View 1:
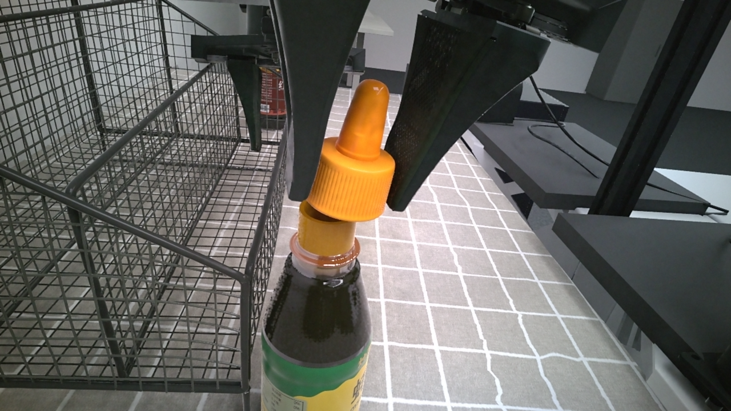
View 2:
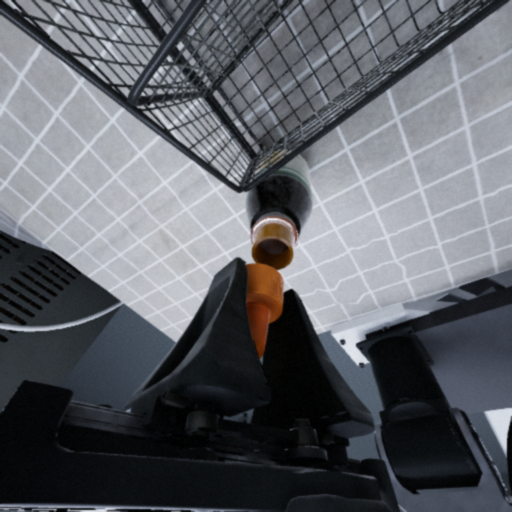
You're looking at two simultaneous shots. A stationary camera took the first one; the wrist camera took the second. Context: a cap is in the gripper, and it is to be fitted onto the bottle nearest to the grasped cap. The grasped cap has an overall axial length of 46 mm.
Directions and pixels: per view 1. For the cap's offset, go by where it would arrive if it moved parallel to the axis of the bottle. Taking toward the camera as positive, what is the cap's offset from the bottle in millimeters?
13.2 mm

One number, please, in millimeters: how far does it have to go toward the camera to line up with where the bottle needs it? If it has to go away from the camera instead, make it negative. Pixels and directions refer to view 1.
-13.2 mm

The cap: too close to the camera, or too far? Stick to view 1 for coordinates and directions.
Too close

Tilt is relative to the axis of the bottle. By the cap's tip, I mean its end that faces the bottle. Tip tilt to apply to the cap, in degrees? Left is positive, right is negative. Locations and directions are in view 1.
-7°

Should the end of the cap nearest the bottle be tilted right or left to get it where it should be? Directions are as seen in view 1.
right

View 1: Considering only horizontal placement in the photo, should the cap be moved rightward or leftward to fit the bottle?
It should be moved leftward.

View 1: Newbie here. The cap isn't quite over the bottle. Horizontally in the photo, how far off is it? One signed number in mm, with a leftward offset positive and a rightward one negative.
-5.8 mm

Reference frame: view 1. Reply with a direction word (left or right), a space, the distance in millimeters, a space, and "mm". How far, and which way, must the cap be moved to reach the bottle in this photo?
left 5.8 mm
